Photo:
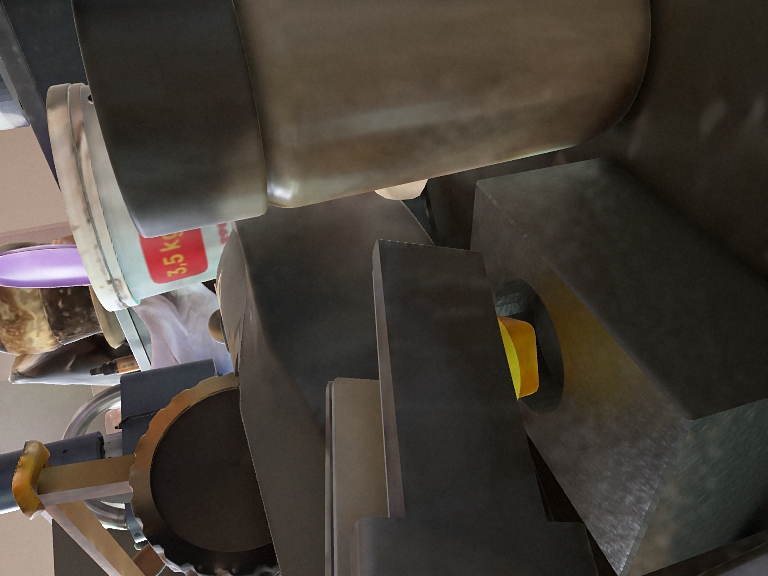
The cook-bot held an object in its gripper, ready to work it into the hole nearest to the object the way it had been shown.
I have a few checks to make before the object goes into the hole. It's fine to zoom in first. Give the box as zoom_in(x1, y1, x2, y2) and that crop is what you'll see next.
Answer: zoom_in(400, 230, 640, 470)
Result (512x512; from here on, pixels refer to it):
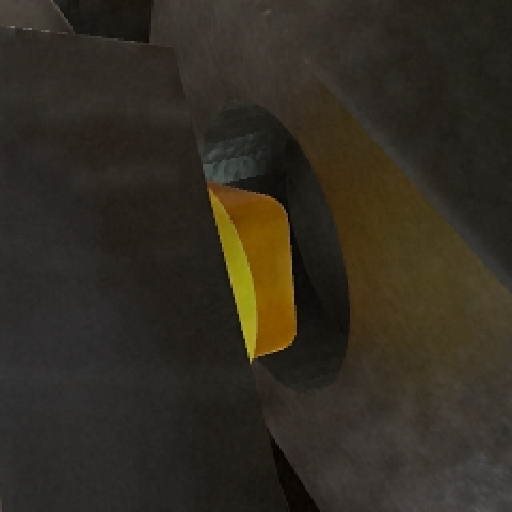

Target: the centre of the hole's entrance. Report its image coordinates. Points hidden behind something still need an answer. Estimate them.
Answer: (268, 246)

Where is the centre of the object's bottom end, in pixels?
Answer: (245, 260)

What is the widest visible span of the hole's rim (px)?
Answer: 305 px

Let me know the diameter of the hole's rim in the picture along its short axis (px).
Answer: 128 px

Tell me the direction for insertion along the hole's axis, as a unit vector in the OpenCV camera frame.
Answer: [0.95, -0.21, 0.24]

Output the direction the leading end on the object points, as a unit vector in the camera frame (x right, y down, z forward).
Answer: [0.88, -0.18, 0.43]

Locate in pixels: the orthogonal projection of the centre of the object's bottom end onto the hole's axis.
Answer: (245, 252)

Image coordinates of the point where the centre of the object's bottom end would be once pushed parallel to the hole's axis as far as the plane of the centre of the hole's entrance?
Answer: (268, 254)

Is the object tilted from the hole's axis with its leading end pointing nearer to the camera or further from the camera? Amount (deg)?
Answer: further, 11.4°

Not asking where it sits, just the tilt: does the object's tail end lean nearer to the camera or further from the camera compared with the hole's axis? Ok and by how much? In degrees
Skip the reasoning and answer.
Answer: nearer, 11.4°
